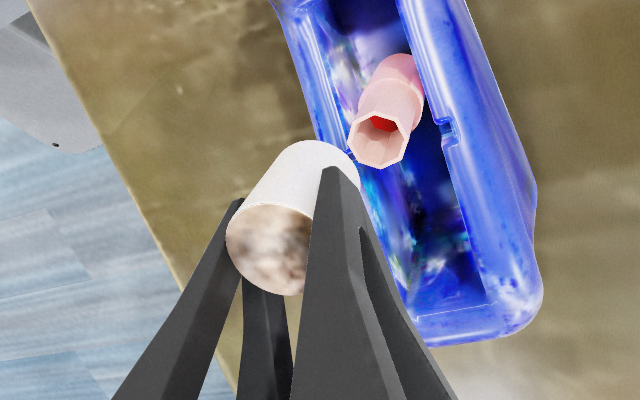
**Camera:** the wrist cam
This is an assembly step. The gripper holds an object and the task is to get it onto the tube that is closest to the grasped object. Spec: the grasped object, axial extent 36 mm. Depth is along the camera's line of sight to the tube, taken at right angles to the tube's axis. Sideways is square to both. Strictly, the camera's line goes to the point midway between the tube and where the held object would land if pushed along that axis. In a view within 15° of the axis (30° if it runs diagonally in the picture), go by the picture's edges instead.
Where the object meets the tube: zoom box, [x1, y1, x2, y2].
[190, 90, 400, 300]
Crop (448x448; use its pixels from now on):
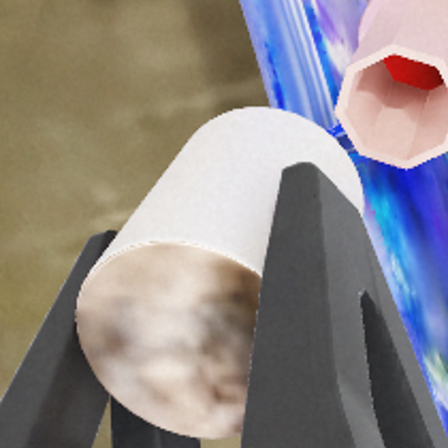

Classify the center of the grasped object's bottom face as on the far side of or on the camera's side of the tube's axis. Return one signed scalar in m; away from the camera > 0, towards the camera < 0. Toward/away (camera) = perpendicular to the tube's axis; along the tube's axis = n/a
0.0063

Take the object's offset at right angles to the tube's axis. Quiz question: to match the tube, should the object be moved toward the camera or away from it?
Toward it

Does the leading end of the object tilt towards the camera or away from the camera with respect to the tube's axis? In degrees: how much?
towards, 1°

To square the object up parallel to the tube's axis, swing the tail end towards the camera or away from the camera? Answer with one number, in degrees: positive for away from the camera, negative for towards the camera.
-1
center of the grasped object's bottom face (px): [269, 194]
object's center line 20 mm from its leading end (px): [228, 270]
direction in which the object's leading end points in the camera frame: [0.24, -0.48, 0.84]
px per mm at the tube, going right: 6.4
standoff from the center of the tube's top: 0.0311 m
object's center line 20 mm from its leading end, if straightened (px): [228, 267]
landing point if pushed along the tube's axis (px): [317, 110]
